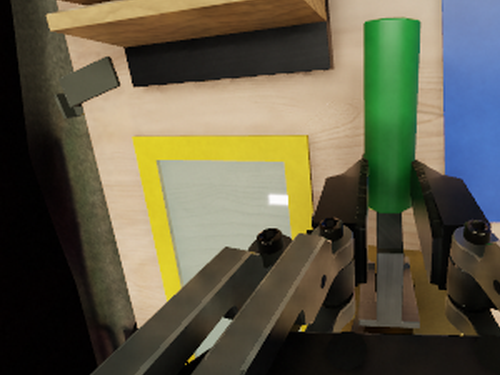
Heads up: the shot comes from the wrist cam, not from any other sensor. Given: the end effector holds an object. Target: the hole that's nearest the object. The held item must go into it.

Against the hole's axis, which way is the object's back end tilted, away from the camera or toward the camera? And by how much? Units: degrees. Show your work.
Leading end at [386, 290]
50 mm back along its center line: [388, 188]
If it were straight, that would be at [388, 187]
The difference has a component of 1.0 px toward the camera
At about 0.86 px/mm, that's 1.0 / 0.86 = 1.2 mm
Its back end leans asin(1.2 / 50) = 1° that way, so its leading end points away from the camera
=> toward, 1 degree

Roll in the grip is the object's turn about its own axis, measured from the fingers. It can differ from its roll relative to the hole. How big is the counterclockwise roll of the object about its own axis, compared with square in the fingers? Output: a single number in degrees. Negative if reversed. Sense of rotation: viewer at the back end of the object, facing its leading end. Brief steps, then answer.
Across its leading end, its midline runs from [360, 289] to [413, 291]
Square in the fingers, that would run from [360, 289] to [413, 291]
So it's rolled about 0°
=> 0

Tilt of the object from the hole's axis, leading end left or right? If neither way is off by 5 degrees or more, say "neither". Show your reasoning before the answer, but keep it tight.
Leading end at [386, 290]
50 mm back along its center line: [388, 188]
If it were straight, that would be at [388, 187]
The difference has a component of 0.0 px left
At about 2.42 px/mm, that's 0.0 / 2.42 = 0.0 mm
Its back end leans asin(0.0 / 50) = 0° that way
=> neither

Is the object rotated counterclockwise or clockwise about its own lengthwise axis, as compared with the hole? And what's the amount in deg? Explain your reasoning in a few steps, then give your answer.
Across its leading end, its midline runs from [360, 289] to [413, 291]
Matched to the hole, that would run from [360, 287] to [413, 294]
So it's rolled about 9° counterclockwise
=> counterclockwise, 9 degrees

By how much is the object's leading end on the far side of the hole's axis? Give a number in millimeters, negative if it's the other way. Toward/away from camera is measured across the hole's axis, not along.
0.2

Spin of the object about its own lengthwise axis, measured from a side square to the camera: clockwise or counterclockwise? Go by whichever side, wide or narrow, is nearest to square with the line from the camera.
counterclockwise
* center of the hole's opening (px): [386, 303]
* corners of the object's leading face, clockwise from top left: [361, 262], [408, 263], [419, 328], [358, 326]
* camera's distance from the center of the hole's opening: 16.0 cm
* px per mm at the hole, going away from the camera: 1.6
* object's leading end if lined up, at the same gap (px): [386, 291]
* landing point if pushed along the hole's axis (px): [386, 303]
